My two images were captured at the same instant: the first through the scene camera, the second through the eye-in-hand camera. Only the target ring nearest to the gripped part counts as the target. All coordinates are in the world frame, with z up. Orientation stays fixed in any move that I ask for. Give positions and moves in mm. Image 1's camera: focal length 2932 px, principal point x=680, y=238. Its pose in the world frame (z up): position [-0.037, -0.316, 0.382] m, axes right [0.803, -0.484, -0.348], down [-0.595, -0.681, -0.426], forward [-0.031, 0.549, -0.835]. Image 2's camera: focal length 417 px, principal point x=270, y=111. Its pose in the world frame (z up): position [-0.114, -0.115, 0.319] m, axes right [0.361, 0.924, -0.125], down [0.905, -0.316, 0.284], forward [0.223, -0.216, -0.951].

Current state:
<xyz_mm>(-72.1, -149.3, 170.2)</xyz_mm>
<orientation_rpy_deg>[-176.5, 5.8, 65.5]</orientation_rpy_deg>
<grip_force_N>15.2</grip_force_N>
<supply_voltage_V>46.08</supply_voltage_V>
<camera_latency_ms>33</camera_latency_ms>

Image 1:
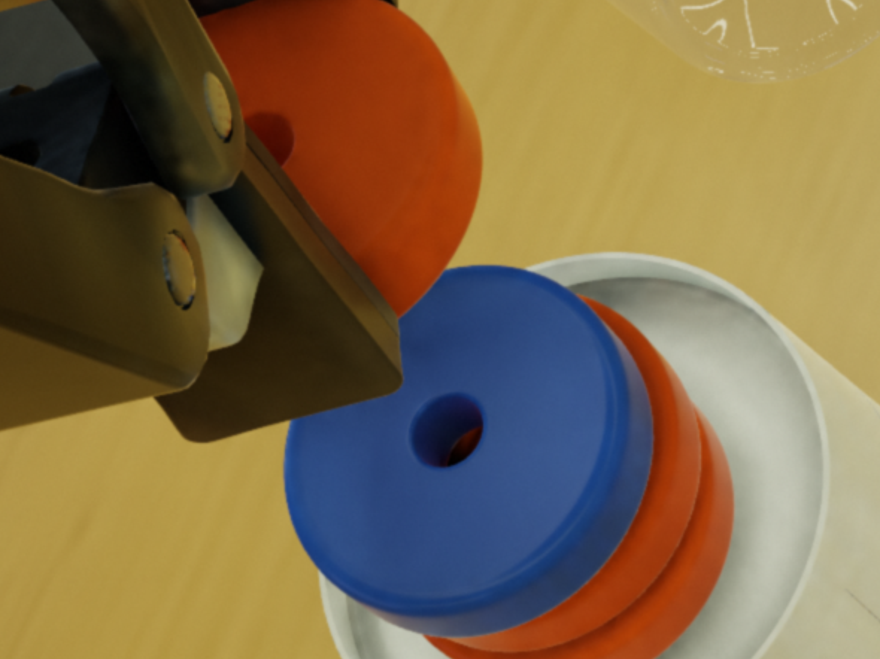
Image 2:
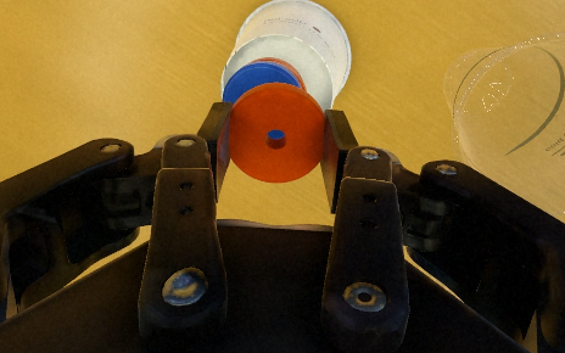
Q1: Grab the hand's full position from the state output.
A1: (-72.1, -149.3, 170.2)
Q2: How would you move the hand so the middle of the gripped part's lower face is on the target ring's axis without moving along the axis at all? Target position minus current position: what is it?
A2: (-3.9, -9.3, 0.0)
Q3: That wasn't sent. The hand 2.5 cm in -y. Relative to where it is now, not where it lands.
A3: (0.0, -25.0, 0.0)
